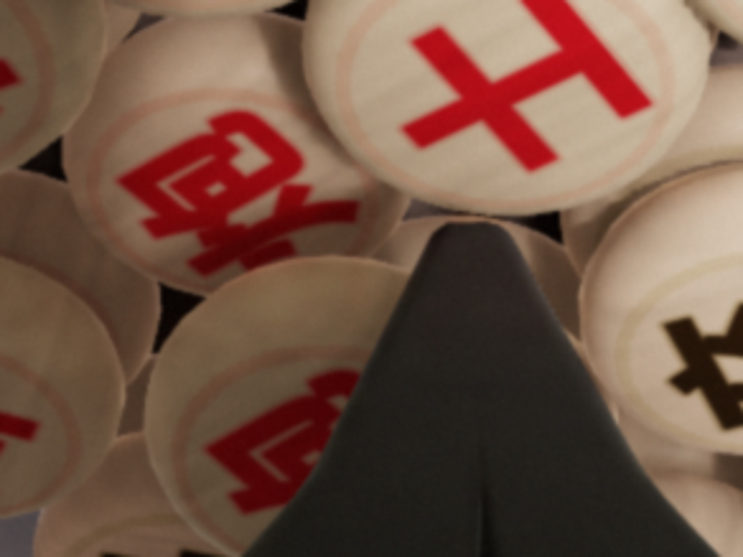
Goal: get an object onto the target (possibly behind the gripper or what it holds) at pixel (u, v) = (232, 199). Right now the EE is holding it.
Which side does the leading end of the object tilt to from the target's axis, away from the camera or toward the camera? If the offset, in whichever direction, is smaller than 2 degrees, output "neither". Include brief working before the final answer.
Leading end at [339, 378]
10 mm back along its center line: [328, 490]
If it were straight, that would be at [327, 502]
The difference has a component of 10.9 px toward the camera
At about 9.06 px/mm, that's 10.9 / 9.06 = 1.2 mm
Its rear end leans asin(1.2 / 10) = 7° that way, so its leading end points away from the camera
Answer: Away
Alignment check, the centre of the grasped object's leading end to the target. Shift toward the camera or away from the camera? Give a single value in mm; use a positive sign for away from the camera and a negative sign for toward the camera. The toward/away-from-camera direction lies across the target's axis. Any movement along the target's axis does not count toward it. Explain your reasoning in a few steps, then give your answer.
Leading end at [339, 378], target at [232, 199]
Gap along the axis ≈ 8.7 mm
Pushed straight on, it lands at [349, 283]
Its miss has a component of 69.1 px away from the camera
Scale that way ≈ 9.08 px/mm
Offset = 69.1 / 9.08 = 7.6 mm
Answer: -7.6
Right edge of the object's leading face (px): [511, 400]
